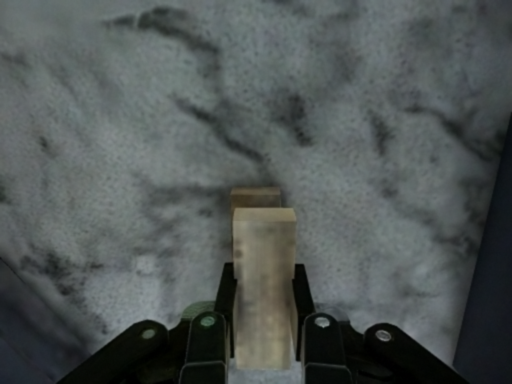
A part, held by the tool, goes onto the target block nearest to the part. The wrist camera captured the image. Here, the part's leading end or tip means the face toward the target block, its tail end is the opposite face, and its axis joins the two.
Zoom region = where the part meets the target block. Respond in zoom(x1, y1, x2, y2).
zoom(80, 134, 330, 384)
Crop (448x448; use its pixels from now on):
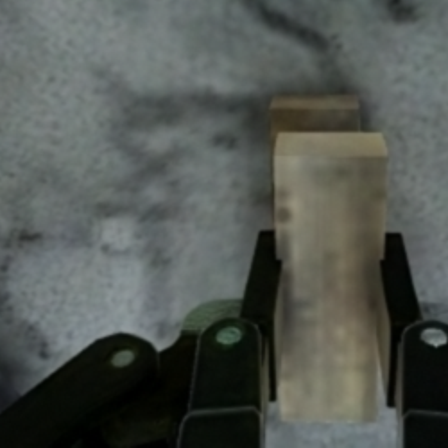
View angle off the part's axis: 34°
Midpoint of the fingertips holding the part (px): (329, 263)
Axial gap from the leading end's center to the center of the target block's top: 20 mm
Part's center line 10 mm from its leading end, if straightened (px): (329, 287)
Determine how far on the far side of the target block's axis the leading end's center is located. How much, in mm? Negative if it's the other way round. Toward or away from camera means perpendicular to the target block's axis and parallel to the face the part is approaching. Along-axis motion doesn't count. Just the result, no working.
-1
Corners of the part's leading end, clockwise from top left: (277, 131), (382, 131), (372, 380), (283, 379)
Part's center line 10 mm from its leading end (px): (329, 288)
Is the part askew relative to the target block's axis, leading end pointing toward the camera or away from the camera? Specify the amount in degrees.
Toward, 3°
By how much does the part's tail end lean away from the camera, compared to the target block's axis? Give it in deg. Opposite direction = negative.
3
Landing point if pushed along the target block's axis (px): (328, 230)
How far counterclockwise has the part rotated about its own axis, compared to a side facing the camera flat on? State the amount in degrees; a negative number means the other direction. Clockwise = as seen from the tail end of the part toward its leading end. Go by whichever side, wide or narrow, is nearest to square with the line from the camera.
-1
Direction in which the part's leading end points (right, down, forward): [0.01, -0.32, 0.95]
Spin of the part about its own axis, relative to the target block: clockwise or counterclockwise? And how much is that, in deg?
Clockwise, 1°
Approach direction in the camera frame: [0.01, -0.27, 0.96]
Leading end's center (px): (328, 265)
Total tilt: 3°
